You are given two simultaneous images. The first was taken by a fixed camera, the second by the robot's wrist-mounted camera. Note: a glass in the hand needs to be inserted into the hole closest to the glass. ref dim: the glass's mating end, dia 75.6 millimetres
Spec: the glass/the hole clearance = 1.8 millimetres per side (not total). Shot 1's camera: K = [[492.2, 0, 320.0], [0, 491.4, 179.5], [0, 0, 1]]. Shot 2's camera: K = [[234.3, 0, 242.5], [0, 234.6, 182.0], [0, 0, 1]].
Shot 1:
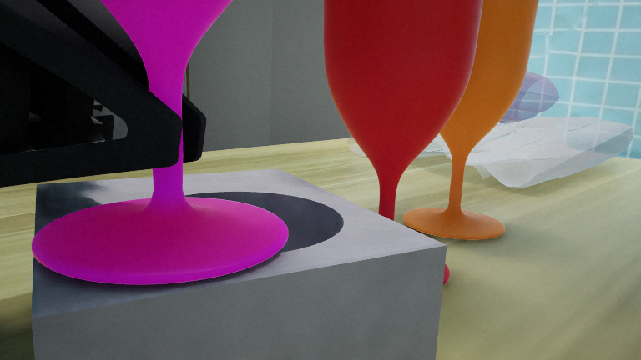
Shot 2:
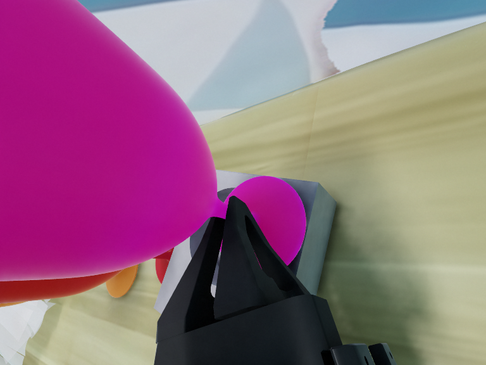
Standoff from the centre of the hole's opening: 1.2 mm
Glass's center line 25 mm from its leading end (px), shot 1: (167, 157)
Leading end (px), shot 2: (257, 223)
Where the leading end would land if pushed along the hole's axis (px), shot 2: (258, 224)
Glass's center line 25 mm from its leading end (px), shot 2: (239, 216)
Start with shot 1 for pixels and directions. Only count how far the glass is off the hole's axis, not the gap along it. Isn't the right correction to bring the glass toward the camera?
No
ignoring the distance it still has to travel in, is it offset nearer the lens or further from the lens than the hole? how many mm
nearer the lens, 21.9 mm
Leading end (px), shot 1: (169, 235)
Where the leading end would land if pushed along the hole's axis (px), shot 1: (169, 238)
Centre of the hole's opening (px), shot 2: (225, 233)
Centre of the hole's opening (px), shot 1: (237, 217)
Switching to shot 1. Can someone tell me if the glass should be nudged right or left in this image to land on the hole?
It should be nudged right.
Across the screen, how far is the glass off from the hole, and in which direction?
22.7 mm to the left
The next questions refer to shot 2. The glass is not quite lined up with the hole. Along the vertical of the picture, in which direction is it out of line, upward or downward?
Upward
